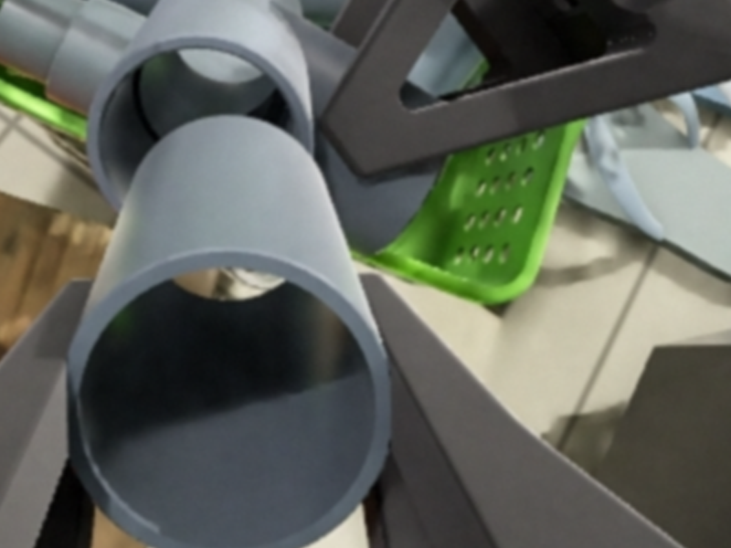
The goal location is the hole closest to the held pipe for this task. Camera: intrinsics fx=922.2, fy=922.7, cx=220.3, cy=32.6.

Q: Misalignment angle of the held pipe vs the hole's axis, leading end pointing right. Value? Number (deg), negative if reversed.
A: -2
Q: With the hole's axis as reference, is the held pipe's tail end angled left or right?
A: Right
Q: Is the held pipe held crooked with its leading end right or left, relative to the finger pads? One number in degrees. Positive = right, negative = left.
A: 1
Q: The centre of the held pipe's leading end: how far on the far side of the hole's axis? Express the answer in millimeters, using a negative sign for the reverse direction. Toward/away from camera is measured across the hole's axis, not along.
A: 5
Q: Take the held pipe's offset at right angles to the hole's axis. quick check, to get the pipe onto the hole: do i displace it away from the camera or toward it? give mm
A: toward the camera, 5 mm
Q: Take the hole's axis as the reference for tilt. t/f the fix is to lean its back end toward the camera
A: false
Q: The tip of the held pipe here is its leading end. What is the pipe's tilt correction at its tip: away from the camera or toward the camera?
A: The tip needs 7° toward the camera.
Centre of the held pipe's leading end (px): [228, 214]
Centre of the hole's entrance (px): [198, 145]
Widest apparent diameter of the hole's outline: 199 px
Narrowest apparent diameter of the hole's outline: 186 px
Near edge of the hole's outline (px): [217, 50]
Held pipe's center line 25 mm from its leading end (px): [227, 278]
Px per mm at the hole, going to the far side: 5.7
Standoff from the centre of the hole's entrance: 14 mm
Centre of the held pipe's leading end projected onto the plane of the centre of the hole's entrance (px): [233, 178]
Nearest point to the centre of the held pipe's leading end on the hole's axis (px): [190, 177]
